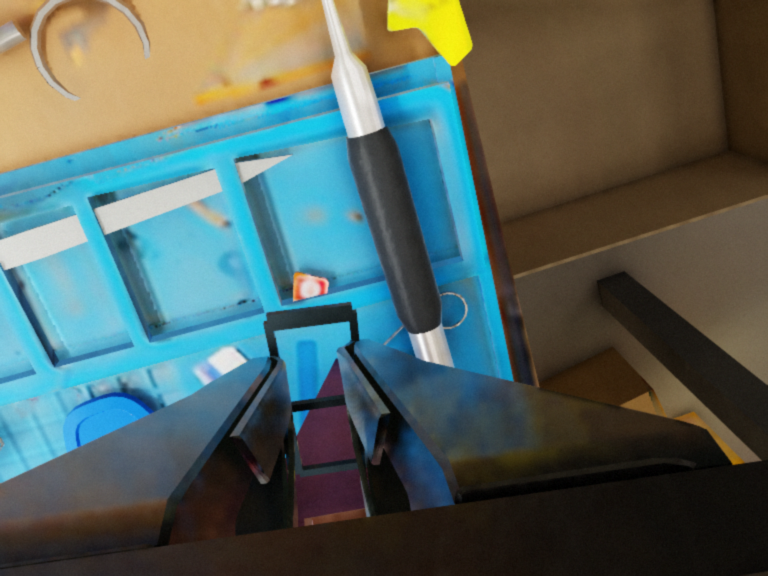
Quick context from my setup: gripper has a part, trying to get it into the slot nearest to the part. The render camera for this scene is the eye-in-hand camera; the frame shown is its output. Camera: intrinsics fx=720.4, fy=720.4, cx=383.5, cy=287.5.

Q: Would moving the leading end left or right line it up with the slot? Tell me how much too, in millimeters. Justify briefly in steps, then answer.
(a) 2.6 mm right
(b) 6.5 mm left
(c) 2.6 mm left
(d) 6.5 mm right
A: Leading end at (334, 470), slot at (355, 515)
Gap along the axis ≈ 8.1 mm
Pushed straight in, it lands at (340, 505)
Its miss has a component of 13.8 px left
Scale that way ≈ 5.35 px/mm
Offset = 13.8 / 5.35 = 2.6 mm
Final answer: a
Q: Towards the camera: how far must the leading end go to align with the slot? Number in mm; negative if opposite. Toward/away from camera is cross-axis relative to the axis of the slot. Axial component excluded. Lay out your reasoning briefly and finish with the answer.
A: Leading end at (334, 470), slot at (355, 515)
Gap along the axis ≈ 8.1 mm
Pushed straight in, it lands at (340, 505)
Its miss has a component of 12.6 px away from the camera
Scale that way ≈ 3.45 px/mm
Offset = 12.6 / 3.45 = 3.7 mm
Final answer: 3.7
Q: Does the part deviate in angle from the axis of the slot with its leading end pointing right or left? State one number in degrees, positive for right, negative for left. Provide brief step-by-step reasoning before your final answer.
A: Leading end at (334, 470)
30 mm back along its center line: (312, 323)
If it were straight, that would be at (309, 324)
The difference has a component of 3.1 px right
At about 5.9 px/mm, that's 3.1 / 5.9 = 0.5 mm
Its rear end leans asin(0.5 / 30) = 1° that way, so its leading end points left
Final answer: -1
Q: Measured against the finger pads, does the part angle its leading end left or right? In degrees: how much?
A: Right, 1°
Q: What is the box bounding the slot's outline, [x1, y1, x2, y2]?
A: [311, 503, 399, 527]
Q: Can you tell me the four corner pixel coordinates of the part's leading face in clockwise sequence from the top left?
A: (296, 473), (371, 462), (372, 467), (296, 477)
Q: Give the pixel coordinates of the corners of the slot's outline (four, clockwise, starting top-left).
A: (311, 518), (397, 503), (399, 511), (312, 527)
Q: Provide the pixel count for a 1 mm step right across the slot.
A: 5.4
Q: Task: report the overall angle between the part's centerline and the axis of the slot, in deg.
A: 1°
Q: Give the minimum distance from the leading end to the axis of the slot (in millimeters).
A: 4.5 mm
